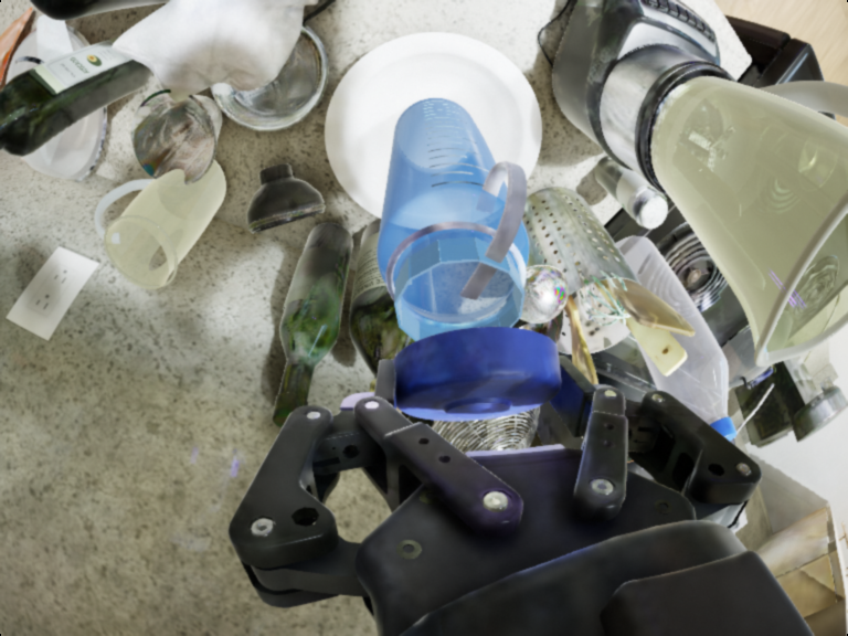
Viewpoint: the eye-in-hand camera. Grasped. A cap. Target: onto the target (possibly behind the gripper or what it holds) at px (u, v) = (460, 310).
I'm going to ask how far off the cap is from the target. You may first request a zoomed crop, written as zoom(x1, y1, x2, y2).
zoom(320, 200, 630, 510)
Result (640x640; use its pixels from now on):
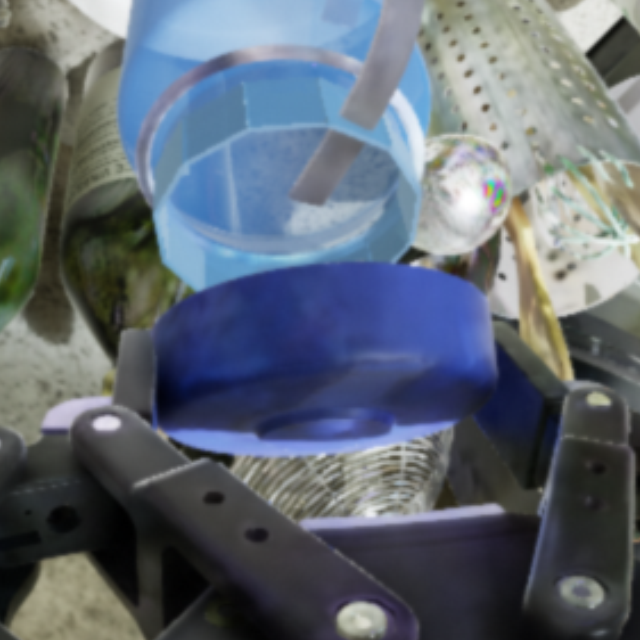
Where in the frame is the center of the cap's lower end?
[321, 331]
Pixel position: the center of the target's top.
[288, 228]
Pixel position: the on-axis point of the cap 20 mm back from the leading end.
[329, 421]
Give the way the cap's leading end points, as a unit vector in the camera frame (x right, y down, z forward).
[-0.02, -0.88, 0.47]
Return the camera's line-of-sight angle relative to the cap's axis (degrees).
69°
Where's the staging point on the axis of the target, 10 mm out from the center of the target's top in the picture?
[293, 259]
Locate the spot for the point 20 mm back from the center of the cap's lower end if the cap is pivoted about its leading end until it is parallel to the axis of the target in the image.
[333, 412]
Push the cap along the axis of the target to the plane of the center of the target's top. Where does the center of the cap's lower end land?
[304, 223]
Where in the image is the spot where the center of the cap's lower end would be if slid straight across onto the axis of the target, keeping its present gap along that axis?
[303, 337]
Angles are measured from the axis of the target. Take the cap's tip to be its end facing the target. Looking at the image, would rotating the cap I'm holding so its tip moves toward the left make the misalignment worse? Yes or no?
No
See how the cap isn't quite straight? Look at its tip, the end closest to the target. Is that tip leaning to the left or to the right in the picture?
Right
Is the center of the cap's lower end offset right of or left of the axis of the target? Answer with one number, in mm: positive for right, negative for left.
4.1
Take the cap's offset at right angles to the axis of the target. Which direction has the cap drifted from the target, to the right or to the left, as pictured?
It has drifted to the right.
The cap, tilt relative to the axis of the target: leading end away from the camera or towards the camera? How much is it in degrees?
towards, 14°
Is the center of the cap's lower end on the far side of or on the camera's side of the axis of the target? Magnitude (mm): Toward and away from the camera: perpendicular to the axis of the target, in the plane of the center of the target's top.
camera's side, 1.0 mm
